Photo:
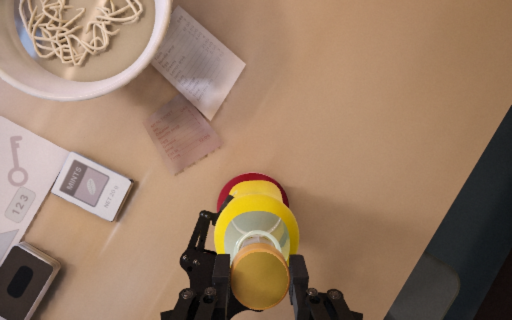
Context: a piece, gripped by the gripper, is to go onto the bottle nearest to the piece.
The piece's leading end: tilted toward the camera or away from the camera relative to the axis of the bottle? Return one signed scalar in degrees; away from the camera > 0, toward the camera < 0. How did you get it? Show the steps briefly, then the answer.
Leading end at (259, 271)
10 mm back along its center line: (259, 276)
If it were straight, that would be at (259, 278)
The difference has a component of 2.0 px toward the camera
At about 1.92 px/mm, that's 2.0 / 1.92 = 1.0 mm
Its rear end leans asin(1.0 / 10) = 6° that way, so its leading end points away from the camera
=> +6
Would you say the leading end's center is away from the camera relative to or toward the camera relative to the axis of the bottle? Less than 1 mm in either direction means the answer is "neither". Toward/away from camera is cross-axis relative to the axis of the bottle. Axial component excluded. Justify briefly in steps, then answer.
Leading end at (259, 271), bottle at (257, 260)
Gap along the axis ≈ 27.9 mm
Pushed straight on, it lands at (258, 256)
Its miss has a component of 4.3 px toward the camera
Scale that way ≈ 1.59 px/mm
Offset = 4.3 / 1.59 = 2.7 mm
=> toward
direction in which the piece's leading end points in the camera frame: [-0.03, 0.08, 1.00]
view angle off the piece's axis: 13°
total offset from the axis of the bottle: 2.7 mm
